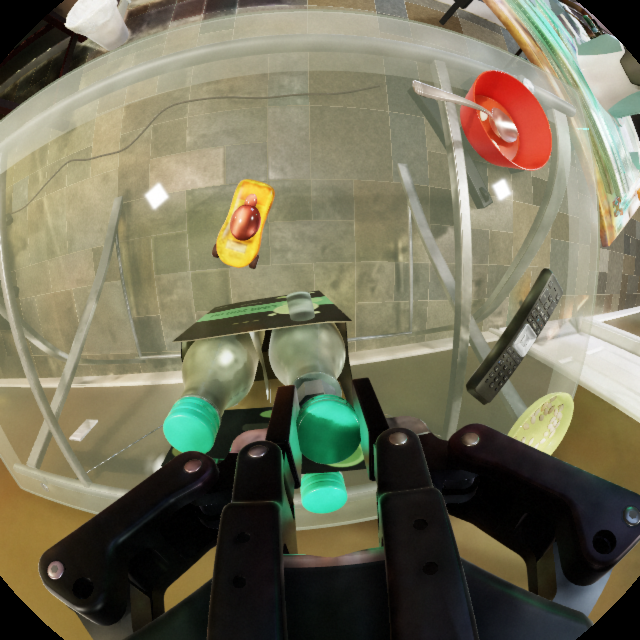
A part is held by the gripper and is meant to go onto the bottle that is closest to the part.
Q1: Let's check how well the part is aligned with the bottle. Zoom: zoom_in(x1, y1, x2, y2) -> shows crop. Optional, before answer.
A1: zoom_in(290, 370, 410, 490)
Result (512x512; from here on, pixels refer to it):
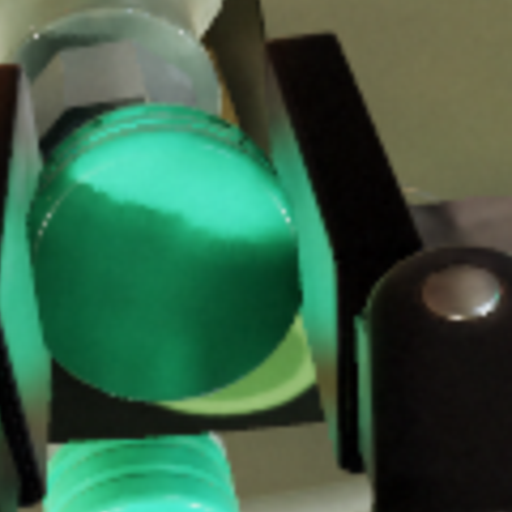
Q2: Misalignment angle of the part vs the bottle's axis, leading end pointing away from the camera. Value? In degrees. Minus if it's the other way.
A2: 21.3
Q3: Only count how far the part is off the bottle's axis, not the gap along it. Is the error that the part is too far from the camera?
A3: Yes
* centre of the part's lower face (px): [157, 227]
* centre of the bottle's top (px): [119, 179]
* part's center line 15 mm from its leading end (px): [163, 274]
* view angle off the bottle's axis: 34.8°
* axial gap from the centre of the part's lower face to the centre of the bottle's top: 6.0 mm
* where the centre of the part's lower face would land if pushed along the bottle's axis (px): [149, 193]
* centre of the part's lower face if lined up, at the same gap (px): [126, 214]
